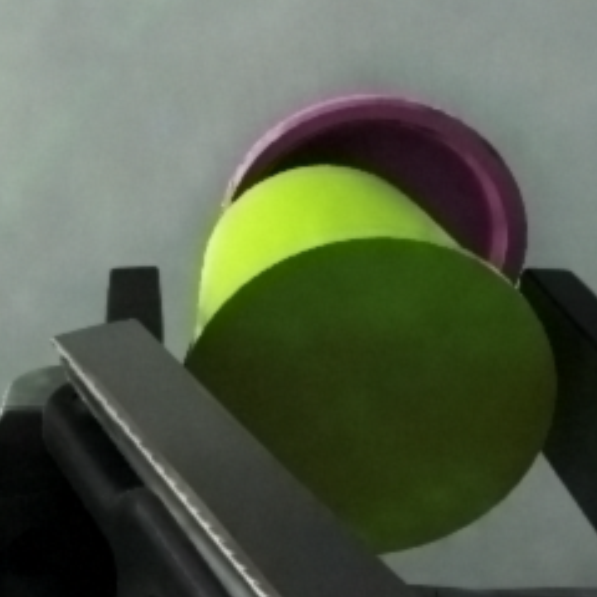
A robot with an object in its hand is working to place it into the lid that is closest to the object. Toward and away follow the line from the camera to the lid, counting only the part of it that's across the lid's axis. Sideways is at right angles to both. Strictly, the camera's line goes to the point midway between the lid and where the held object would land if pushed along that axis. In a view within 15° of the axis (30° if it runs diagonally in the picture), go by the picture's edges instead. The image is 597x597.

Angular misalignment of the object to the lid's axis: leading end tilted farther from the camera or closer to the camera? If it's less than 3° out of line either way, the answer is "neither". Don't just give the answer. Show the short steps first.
Leading end at (317, 265)
30 mm back along its center line: (354, 343)
If it were straight, that would be at (337, 323)
The difference has a component of 26.0 px farther from the camera
At about 6.88 px/mm, that's 26.0 / 6.88 = 3.8 mm
Its rear end leans asin(3.8 / 30) = 7° that way, so its leading end points closer to the camera
=> closer
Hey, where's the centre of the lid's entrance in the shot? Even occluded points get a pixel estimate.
(371, 241)
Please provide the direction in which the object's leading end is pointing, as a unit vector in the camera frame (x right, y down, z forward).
[0.00, -0.28, 0.96]
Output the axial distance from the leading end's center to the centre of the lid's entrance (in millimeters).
3.3 mm
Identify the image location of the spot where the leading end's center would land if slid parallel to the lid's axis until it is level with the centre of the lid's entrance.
(315, 260)
